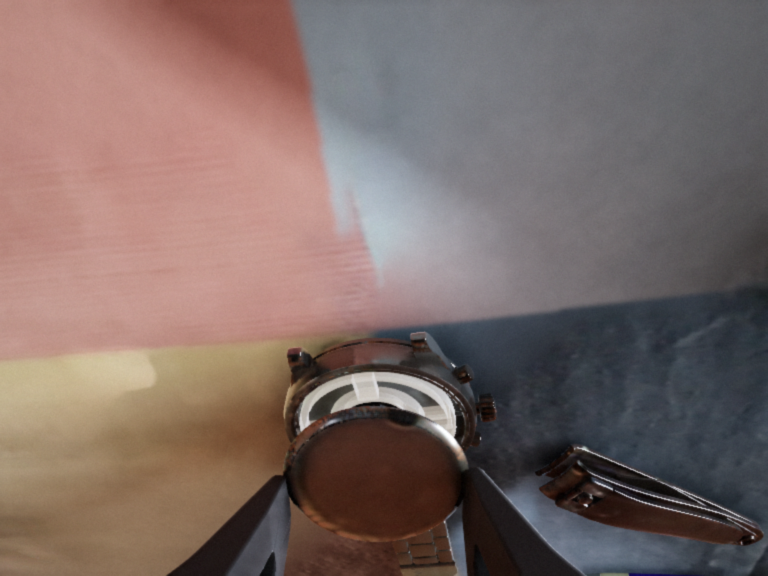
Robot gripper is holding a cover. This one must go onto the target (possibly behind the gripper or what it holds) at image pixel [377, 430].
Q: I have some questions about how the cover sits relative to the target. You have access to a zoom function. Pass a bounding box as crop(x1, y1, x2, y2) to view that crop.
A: crop(300, 316, 560, 576)
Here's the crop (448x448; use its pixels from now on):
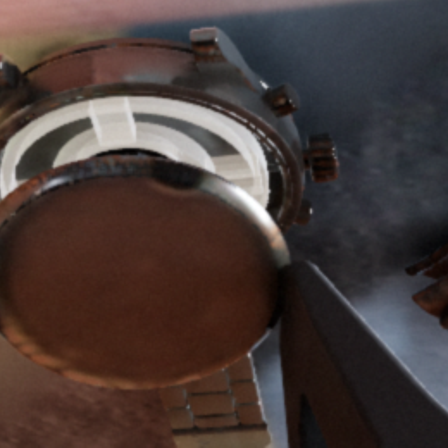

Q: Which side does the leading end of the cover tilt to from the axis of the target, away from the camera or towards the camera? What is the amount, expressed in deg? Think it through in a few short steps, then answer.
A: If it were straight, the cover would be seen about 58° from end-on
It's seen about 48° from end-on
Its tail end leans 58 - 48 = 10° towards the camera, so its leading end points away from the camera
Answer: 10 degrees away

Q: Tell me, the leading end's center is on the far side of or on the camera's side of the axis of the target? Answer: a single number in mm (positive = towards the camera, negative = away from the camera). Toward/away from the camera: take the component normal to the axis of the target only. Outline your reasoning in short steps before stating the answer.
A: Leading end at (131, 274), target at (133, 197)
Gap along the axis ≈ 10.6 mm
Pushed straight on, it lands at (133, 202)
Its miss has a component of 4.5 px away from the camera
Scale that way ≈ 4.63 px/mm
Offset = 4.5 / 4.63 = 1.0 mm
Answer: -1.0

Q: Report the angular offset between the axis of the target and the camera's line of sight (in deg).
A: 54

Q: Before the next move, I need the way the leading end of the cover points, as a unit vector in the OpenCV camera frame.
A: [0.02, -0.46, 0.89]

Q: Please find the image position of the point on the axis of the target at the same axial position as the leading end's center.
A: (130, 269)

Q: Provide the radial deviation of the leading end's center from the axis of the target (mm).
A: 1.0
